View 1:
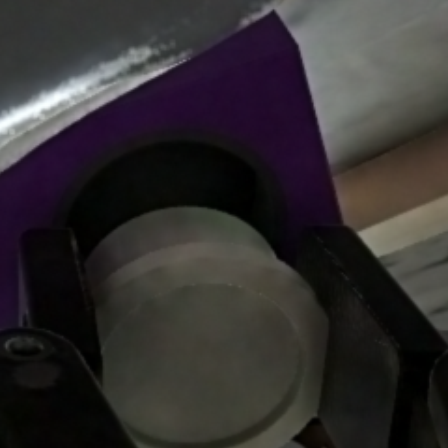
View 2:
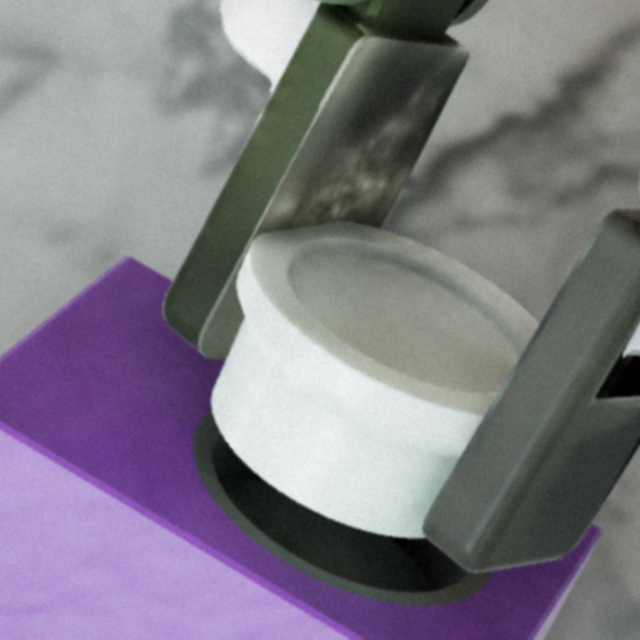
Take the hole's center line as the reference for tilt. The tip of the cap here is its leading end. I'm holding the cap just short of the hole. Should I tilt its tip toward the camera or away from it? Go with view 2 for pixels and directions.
Away from the camera.
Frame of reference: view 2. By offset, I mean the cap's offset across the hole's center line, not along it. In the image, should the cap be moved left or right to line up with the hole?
Right
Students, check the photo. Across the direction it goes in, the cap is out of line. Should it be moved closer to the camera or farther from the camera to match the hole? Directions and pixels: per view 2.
Farther
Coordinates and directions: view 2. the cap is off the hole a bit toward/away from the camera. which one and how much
toward, 4.9 mm
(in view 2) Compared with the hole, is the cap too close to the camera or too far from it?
Too close
